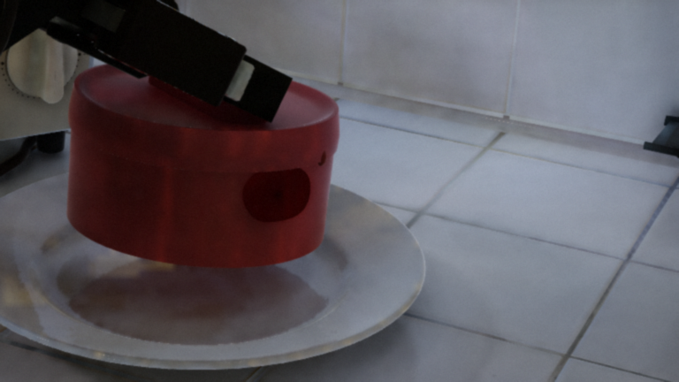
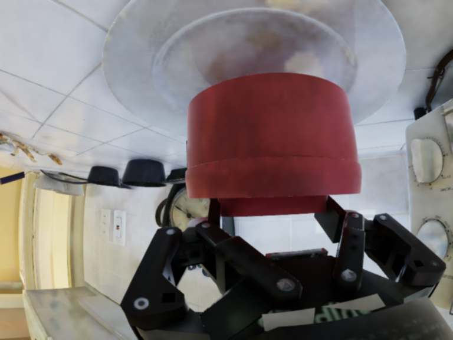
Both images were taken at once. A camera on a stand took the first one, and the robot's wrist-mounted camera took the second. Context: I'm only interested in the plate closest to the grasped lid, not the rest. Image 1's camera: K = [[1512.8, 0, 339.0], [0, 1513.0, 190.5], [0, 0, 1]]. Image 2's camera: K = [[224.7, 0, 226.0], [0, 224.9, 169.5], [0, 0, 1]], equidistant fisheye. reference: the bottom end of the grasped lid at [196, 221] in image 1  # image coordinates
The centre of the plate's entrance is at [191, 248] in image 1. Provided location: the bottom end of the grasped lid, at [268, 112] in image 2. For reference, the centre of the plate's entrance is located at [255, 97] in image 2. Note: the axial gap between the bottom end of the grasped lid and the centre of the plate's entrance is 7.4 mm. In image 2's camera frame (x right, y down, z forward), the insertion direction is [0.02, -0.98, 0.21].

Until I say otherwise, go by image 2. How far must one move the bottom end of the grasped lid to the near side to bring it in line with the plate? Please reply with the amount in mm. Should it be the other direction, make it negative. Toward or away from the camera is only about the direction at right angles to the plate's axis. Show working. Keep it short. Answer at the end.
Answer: Image 2: leading end at [268, 112], plate at [255, 97]
Image 1: leading end at [196, 221], plate at [191, 248]
Let g be the gap along the axis, d the offset away from image 2's camera, and s the offset to the right in image 2
s ≈ 8.9 mm
In image 2 it looks 11.4 mm out along the axis: 0.86 g + 0.51 d - 0.02 s = 11.4
In image 1 it looks 2.0 mm across the axis (right is positive): 0.76 d - 0.65 s = 2.0
Solving: g = 7.4 mm, d = 10.2 mm
So: +10.2
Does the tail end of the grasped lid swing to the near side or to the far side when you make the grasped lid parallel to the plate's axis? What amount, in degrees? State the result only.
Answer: near side, 6°
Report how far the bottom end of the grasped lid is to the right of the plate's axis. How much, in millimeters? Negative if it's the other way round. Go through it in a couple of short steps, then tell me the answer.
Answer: Leading end at [268, 112], plate at [255, 97]
Gap along the axis ≈ 7.4 mm
Pushed straight in, it lands at [267, 103]
Its miss has a component of 12.2 px right
Scale that way ≈ 1.37 px/mm
Offset = 12.2 / 1.37 = 8.9 mm
So: +8.9
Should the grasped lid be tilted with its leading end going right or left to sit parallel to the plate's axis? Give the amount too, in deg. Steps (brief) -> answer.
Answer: Leading end at [268, 112]
50 mm back along its center line: [272, 180]
If it were straight, that would be at [270, 180]
The difference has a component of 2.2 px right
At about 1.45 px/mm, that's 2.2 / 1.45 = 1.5 mm
Its tail end leans asin(1.5 / 50) = 2° that way, so its leading end points left
So: right, 2°
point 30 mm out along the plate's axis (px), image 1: [193, 187]
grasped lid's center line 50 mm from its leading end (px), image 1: [206, 116]
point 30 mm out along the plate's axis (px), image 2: [256, 136]
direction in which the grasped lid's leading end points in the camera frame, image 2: [-0.02, -0.99, 0.11]
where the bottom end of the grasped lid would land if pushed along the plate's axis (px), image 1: [196, 236]
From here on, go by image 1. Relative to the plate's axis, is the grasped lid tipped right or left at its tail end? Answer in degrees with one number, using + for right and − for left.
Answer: +3
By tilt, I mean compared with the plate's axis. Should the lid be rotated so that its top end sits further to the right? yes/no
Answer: no
